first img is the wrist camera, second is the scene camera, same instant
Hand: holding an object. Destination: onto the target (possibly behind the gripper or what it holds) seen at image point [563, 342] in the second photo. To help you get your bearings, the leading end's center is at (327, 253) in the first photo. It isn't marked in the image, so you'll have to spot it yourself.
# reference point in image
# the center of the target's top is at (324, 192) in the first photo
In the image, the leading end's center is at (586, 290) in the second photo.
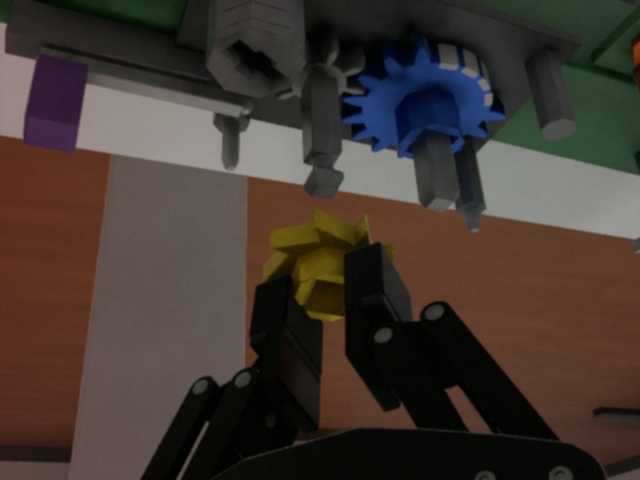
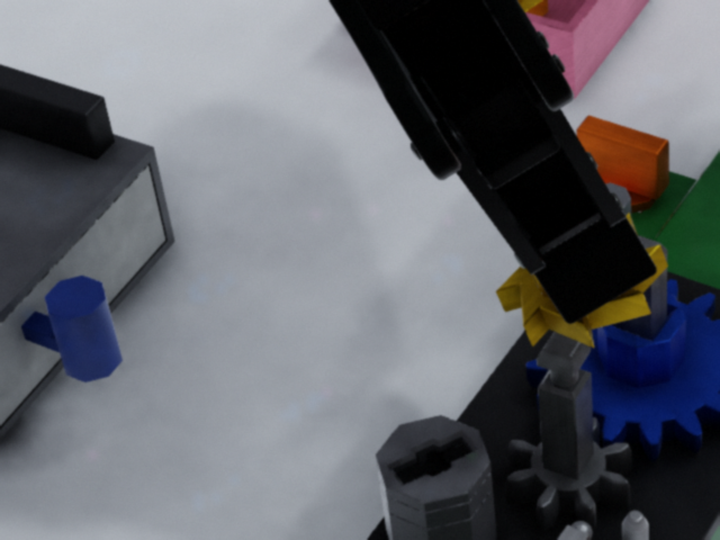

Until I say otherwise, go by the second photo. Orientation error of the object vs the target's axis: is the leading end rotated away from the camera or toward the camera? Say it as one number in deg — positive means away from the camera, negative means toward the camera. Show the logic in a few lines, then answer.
Leading end at (586, 290)
10 mm back along its center line: (570, 252)
If it were straight, that would be at (584, 251)
The difference has a component of 1.2 px away from the camera
At about 3.8 px/mm, that's 1.2 / 3.8 = 0.3 mm
Its back end leans asin(0.3 / 10) = 2° that way, so its leading end points toward the camera
Final answer: -2
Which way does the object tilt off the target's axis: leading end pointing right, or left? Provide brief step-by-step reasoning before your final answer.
Leading end at (586, 290)
10 mm back along its center line: (570, 252)
If it were straight, that would be at (584, 251)
The difference has a component of 14.6 px left
At about 5.52 px/mm, that's 14.6 / 5.52 = 2.6 mm
Its back end leans asin(2.6 / 10) = 15° that way, so its leading end points right
Final answer: Right
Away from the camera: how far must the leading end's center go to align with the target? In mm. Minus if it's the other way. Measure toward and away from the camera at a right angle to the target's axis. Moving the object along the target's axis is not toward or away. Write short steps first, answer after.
The second photo: leading end at (586, 290), target at (563, 342)
The first photo: leading end at (327, 253), target at (324, 192)
Let g be the gap along the axis, d the offset away from the second photo's camera, and s the offset to the right in the second photo
s ≈ 4.7 mm
In the second photo it looks 9.5 mm out along the axis: 0.69 g + 0.72 d - 0.01 s = 9.5
In the first photo it looks -0.1 mm across the axis (right is positive): 1.0 d + 0.09 s = -0.1
Solving: g = 14.4 mm, d = -0.5 mm
Final answer: +0.5
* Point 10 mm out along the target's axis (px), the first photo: (326, 227)
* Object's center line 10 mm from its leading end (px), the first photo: (328, 285)
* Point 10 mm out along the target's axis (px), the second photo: (561, 305)
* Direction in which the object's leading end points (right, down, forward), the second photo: [0.36, 0.70, 0.62]
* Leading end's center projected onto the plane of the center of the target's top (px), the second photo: (587, 343)
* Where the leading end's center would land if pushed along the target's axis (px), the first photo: (324, 202)
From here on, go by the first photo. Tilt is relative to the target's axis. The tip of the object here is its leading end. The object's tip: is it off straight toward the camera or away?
Away, by 15°.
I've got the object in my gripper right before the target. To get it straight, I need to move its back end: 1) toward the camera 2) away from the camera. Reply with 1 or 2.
2
